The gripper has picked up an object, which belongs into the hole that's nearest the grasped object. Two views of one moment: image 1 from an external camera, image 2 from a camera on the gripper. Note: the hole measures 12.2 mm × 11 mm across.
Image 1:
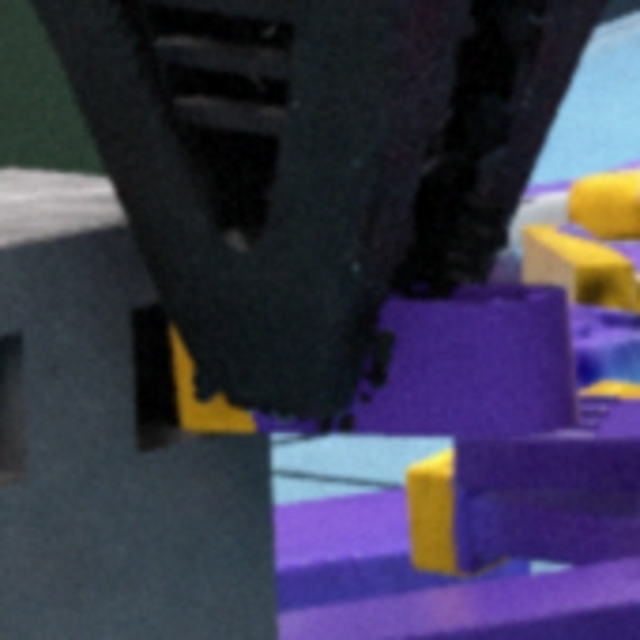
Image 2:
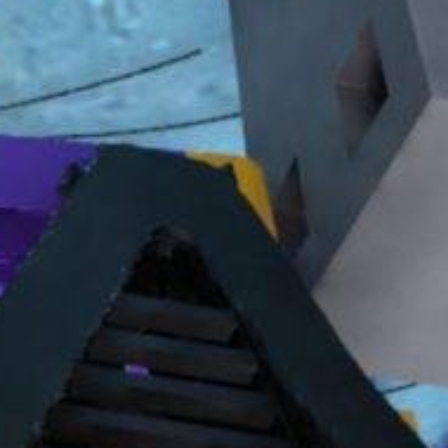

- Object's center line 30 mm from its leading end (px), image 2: (23, 198)
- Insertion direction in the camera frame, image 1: [-0.78, -0.06, 0.63]
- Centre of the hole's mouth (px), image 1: (179, 371)

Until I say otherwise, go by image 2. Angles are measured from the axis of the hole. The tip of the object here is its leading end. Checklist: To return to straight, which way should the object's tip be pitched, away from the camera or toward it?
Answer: The tip should be pitched 3° toward the camera.
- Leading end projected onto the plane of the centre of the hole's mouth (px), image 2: (295, 222)
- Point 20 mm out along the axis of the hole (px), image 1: (359, 392)
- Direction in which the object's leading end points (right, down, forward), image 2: [0.98, 0.09, 0.17]
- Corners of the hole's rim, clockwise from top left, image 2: (296, 154), (308, 234), (278, 287), (268, 208)
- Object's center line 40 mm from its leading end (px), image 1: (557, 362)
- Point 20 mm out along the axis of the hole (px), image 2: (129, 198)
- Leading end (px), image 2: (268, 218)
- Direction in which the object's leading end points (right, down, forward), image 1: [-0.77, 0.01, 0.64]

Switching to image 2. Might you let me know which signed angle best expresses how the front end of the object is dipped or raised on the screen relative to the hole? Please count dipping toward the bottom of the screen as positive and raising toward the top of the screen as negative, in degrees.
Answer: -3°

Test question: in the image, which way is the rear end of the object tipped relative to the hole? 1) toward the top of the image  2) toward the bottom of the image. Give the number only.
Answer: 2
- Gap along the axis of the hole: 3.4 mm
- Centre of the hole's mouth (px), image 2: (287, 220)

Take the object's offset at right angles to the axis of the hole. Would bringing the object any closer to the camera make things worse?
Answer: Yes

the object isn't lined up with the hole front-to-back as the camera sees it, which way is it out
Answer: forward, toward the camera
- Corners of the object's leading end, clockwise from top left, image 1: (154, 296), (210, 283), (223, 413), (167, 428)
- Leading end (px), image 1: (189, 355)

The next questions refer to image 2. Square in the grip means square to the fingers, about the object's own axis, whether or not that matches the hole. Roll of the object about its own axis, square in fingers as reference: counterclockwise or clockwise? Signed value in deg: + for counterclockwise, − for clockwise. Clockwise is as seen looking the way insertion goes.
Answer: 0
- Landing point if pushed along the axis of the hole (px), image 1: (159, 352)

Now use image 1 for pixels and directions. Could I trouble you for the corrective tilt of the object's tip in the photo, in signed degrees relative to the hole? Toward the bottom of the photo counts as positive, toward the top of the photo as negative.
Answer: -4°

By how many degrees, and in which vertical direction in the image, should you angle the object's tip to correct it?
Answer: 4° up
